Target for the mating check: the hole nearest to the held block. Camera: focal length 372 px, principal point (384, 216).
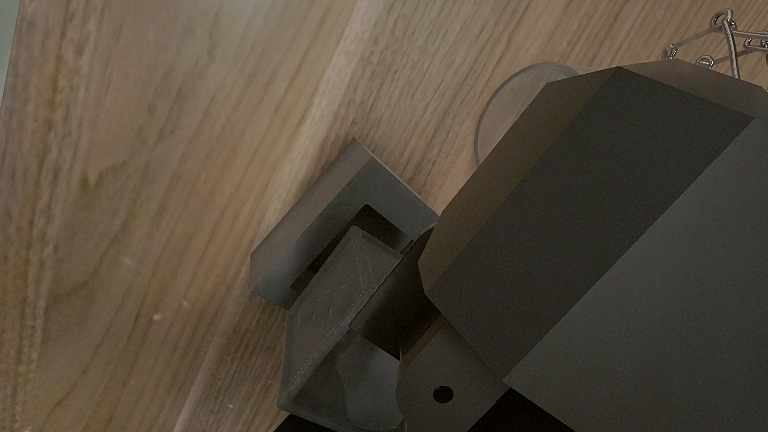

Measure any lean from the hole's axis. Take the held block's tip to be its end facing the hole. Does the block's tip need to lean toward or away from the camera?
It needs to lean toward the camera.
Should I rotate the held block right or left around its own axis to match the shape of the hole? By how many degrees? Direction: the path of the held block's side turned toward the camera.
Right, 6 deg
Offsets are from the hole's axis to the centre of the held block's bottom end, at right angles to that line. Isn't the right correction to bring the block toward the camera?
Yes
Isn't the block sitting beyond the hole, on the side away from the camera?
Yes
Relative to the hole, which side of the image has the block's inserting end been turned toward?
Right
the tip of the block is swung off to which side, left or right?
right
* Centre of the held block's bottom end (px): (366, 296)
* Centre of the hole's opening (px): (367, 273)
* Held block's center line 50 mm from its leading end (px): (384, 373)
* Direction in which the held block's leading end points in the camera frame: [-0.18, -0.35, 0.92]
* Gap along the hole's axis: 13 mm
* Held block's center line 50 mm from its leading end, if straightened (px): (401, 379)
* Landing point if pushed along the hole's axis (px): (359, 280)
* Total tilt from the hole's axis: 9 deg
